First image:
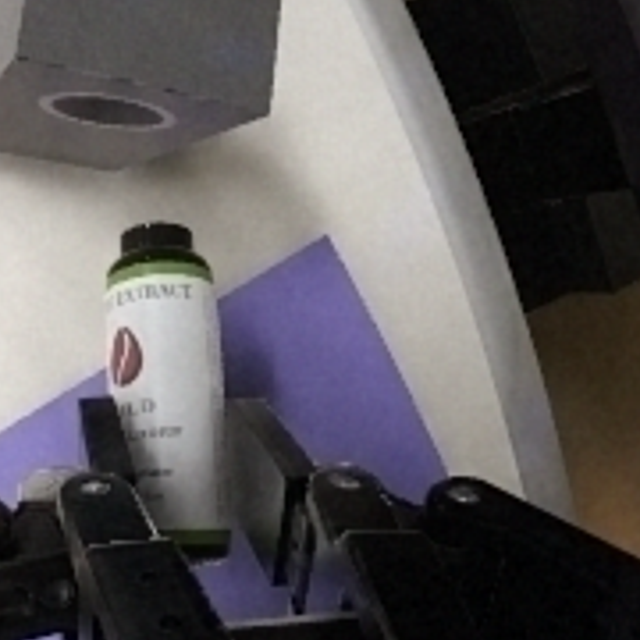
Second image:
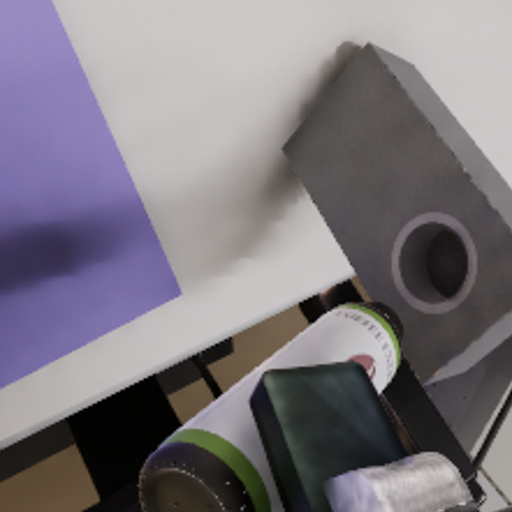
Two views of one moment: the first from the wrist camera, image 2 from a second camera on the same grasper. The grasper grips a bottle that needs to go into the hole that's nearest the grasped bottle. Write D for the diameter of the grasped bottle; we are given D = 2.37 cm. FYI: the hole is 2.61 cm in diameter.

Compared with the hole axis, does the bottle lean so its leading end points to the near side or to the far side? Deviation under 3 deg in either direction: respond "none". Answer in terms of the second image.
Far side

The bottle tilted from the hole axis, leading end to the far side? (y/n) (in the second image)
Yes

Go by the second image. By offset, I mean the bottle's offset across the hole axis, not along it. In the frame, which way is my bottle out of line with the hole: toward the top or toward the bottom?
bottom

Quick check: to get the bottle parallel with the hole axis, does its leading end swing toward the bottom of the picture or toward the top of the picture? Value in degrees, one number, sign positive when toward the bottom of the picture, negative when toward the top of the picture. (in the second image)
20.1

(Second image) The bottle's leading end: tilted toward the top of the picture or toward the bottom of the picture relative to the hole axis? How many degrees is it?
20.1 deg up
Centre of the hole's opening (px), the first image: [107, 112]
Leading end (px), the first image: [156, 237]
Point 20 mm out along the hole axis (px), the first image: [95, 195]
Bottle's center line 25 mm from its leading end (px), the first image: [163, 347]
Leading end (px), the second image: [376, 328]
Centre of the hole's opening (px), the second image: [432, 262]
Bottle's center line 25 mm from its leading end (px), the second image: [329, 374]
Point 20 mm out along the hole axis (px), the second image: [395, 263]
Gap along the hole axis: 28.9 mm
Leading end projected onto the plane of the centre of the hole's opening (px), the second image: [433, 319]
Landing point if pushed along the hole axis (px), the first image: [172, 110]

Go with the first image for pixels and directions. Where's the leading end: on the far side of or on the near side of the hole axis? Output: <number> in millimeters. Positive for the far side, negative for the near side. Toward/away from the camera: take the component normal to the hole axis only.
-10.3

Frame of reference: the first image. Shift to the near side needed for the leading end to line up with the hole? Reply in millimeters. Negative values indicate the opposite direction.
-10.3
